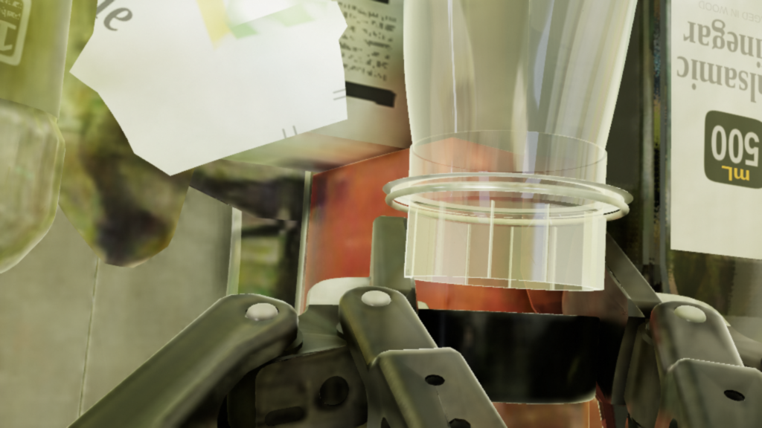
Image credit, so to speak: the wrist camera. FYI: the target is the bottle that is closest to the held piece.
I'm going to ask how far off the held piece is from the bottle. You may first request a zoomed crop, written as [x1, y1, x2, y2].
[350, 28, 750, 428]
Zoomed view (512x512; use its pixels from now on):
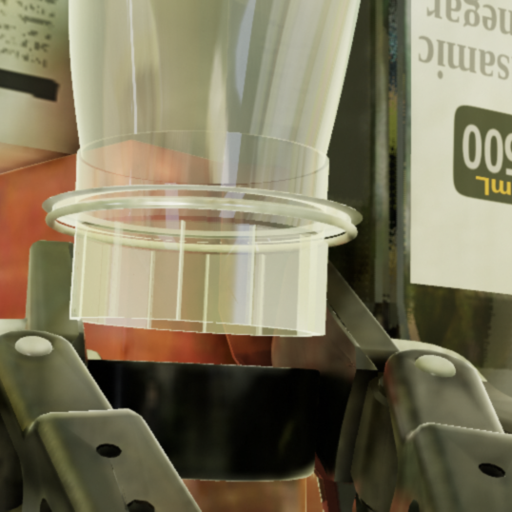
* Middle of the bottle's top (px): (191, 327)
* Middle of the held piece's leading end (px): (186, 363)
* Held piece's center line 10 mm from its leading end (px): (184, 427)
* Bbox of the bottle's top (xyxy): [68, 316, 321, 336]
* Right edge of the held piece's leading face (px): (319, 370)
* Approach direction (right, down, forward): [0.07, -0.99, 0.13]
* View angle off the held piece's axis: 89 deg
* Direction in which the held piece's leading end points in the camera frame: [0.05, -0.99, 0.13]
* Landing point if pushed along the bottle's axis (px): (188, 333)
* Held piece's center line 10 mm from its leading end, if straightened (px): (183, 427)

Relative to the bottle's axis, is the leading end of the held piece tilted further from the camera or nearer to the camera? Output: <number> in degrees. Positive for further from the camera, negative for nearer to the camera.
0

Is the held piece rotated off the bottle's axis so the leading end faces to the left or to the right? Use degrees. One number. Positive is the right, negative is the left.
-1

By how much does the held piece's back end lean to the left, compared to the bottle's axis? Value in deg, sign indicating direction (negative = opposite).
-1

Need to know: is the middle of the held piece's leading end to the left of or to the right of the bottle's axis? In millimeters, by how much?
0 mm

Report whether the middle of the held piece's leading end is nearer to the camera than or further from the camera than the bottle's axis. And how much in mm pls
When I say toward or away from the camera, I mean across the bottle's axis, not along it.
Can't tell exactly from this view: probably between 10 mm further and 23 mm further. I'd look again from closer, or from another side.
